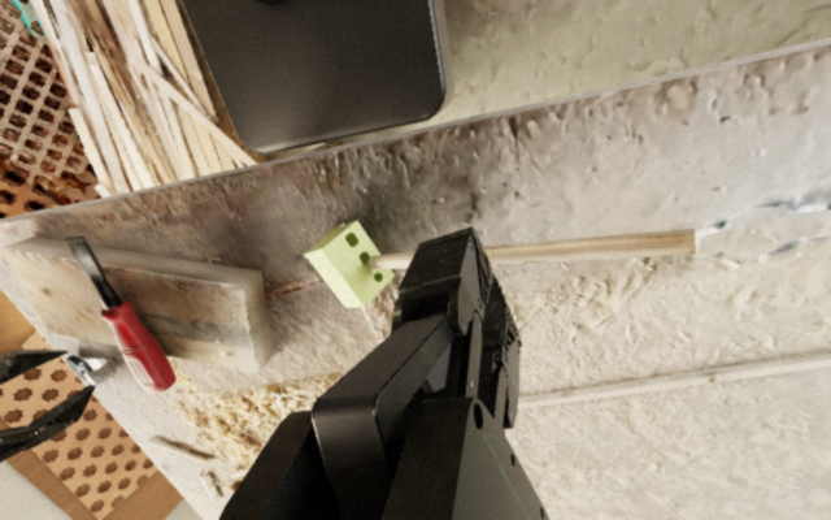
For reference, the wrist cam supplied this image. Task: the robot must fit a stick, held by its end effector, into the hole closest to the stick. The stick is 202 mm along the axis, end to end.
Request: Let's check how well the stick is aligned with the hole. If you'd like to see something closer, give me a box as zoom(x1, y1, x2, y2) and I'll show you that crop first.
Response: zoom(300, 190, 430, 320)
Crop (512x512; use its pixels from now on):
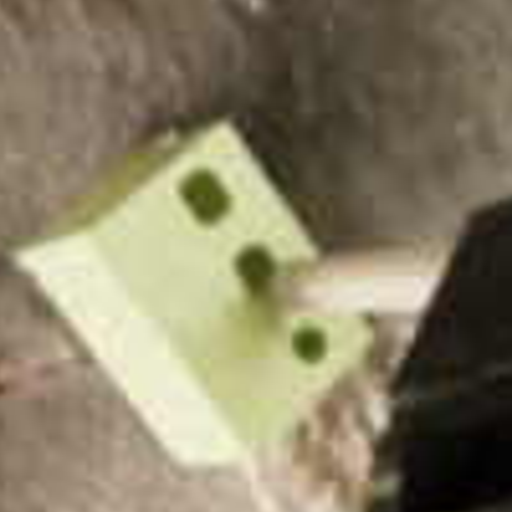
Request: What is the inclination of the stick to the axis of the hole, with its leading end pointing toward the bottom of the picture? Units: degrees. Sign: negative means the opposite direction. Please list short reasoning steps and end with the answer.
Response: Leading end at (288, 287)
30 mm back along its center line: (388, 280)
If it were straight, that would be at (377, 268)
The difference has a component of 14.7 px toward the bottom of the picture
At about 5.31 px/mm, that's 14.7 / 5.31 = 2.8 mm
Its rear end leans asin(2.8 / 30) = 5° that way, so its leading end points toward the top of the picture
So: -5
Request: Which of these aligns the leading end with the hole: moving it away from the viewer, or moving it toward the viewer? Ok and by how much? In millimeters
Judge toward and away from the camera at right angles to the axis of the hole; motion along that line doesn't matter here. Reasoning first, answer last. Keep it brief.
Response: Leading end at (288, 287), hole at (258, 271)
Gap along the axis ≈ 6.5 mm
Pushed straight in, it lands at (271, 290)
Its miss has a component of 8.1 px away from the viewer
Scale that way ≈ 4.06 px/mm
Offset = 8.1 / 4.06 = 2.0 mm
So: 2.0 mm toward
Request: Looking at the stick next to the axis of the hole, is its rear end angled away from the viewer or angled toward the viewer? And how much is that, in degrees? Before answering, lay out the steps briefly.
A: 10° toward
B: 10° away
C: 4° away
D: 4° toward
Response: Leading end at (288, 287)
30 mm back along its center line: (388, 280)
If it were straight, that would be at (377, 268)
The difference has a component of 8.7 px away from the viewer
At about 4.17 px/mm, that's 8.7 / 4.17 = 2.1 mm
Its rear end leans asin(2.1 / 30) = 4° that way, so its leading end points toward the viewer
So: C
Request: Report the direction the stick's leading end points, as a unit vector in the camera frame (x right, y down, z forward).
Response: [-0.72, 0.05, 0.70]
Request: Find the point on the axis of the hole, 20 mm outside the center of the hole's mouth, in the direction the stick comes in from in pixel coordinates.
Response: (313, 258)
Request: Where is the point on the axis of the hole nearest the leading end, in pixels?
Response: (275, 267)
